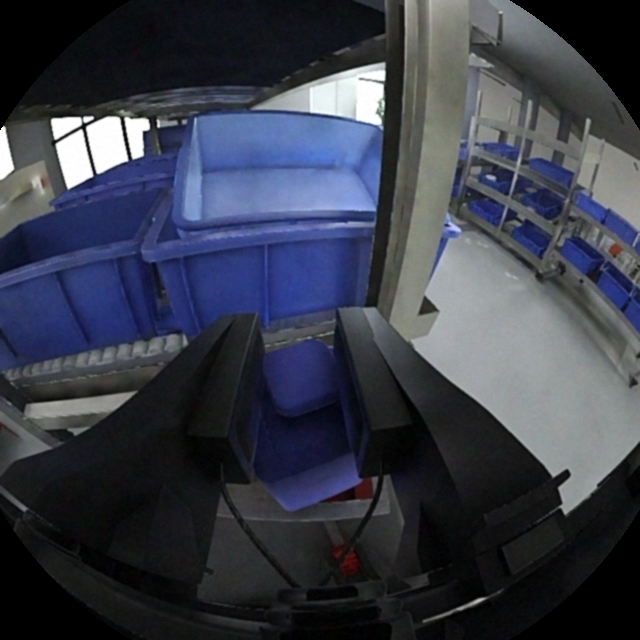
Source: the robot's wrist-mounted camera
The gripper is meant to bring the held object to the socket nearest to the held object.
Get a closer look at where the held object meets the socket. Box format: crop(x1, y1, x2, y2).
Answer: crop(190, 350, 400, 560)
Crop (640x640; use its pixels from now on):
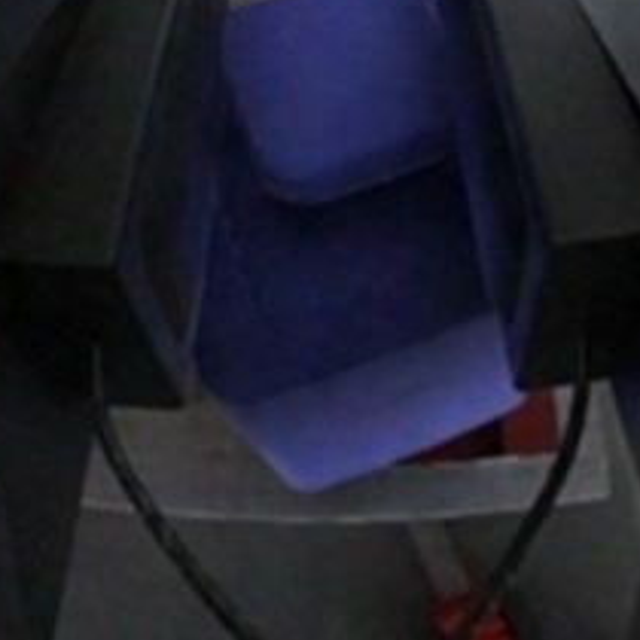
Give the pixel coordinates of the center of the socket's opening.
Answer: [420, 348]
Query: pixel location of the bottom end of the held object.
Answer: [367, 350]
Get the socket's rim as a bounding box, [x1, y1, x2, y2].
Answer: [293, 231, 559, 467]
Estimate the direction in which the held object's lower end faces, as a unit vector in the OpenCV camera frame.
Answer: [0.00, 0.76, 0.64]
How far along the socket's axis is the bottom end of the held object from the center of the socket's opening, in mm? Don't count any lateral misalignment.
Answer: Unclear from nearly end-on: probably 0 to 7 mm. A side view would help.
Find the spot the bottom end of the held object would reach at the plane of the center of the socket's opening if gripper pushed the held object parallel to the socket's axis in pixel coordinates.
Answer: [368, 355]
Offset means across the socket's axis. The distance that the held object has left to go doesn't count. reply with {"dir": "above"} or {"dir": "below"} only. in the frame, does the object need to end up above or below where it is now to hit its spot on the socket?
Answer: {"dir": "above"}
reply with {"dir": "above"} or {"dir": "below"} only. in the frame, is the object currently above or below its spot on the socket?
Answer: {"dir": "below"}
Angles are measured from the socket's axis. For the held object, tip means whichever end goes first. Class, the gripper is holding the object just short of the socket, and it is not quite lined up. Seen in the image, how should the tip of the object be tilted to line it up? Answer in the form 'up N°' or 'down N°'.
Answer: up 5°
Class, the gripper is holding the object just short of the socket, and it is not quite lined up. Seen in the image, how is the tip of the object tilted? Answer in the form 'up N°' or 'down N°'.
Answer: down 5°
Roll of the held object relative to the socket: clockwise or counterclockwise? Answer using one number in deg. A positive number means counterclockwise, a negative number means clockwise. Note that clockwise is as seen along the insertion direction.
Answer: 21
